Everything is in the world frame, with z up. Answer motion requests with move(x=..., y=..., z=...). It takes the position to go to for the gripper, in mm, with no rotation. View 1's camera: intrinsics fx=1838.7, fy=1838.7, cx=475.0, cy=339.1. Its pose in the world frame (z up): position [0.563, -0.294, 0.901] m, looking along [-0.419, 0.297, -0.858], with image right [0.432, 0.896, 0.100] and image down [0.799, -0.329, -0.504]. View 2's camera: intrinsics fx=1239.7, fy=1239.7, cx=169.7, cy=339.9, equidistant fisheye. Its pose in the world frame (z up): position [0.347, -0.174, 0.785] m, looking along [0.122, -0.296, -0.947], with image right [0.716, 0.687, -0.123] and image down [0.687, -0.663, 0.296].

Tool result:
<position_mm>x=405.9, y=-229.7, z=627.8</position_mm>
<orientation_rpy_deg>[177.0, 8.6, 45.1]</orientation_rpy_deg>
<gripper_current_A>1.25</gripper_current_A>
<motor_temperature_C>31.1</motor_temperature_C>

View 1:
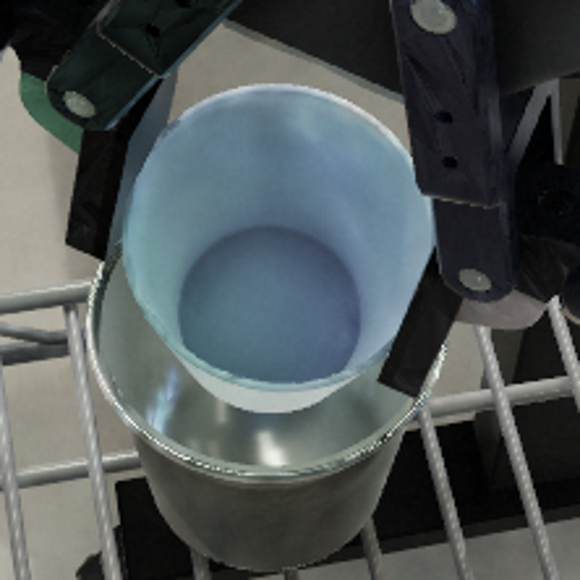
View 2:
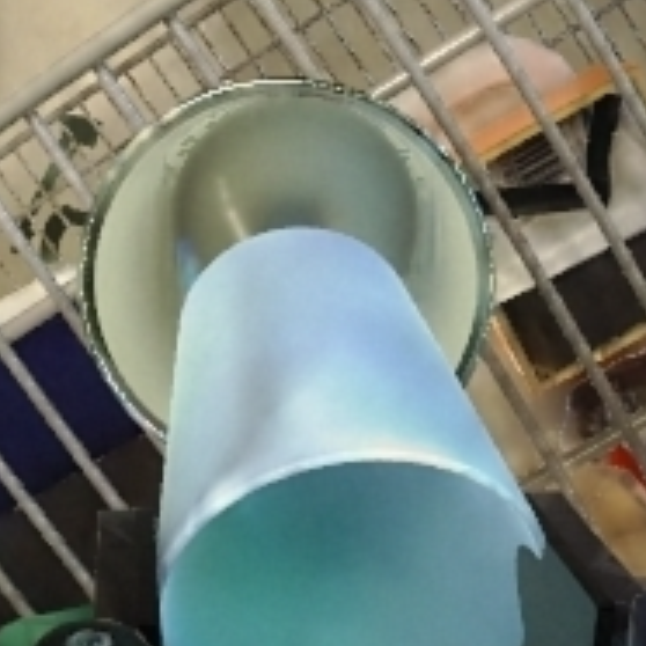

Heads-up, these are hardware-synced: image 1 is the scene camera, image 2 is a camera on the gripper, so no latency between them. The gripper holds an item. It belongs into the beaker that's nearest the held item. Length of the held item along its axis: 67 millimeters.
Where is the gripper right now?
x=405.9, y=-229.7, z=627.8
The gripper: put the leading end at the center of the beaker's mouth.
move(x=401.3, y=-228.0, z=620.2)
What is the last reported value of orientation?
[177.0, 8.6, 45.1]
